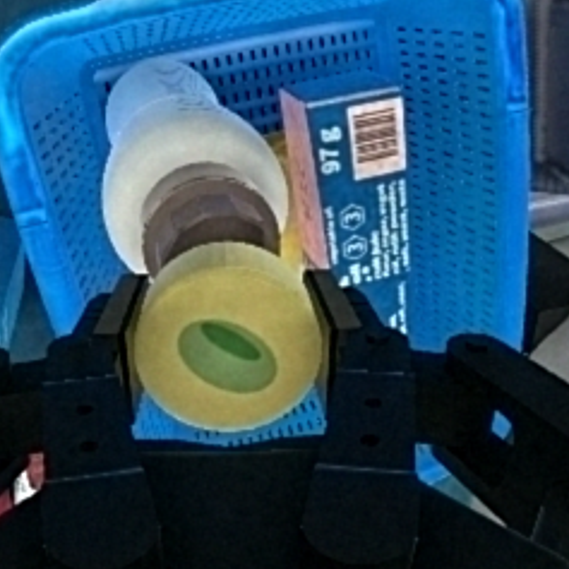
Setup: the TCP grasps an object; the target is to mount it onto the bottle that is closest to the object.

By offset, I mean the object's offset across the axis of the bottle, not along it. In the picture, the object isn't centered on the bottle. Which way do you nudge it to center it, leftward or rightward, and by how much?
Rightward, 3.3 mm

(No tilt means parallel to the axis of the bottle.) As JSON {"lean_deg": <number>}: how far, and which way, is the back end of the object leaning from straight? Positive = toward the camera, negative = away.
{"lean_deg": 8}

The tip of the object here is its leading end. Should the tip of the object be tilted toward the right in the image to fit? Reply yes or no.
no

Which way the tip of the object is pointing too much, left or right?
It points too much to the right.
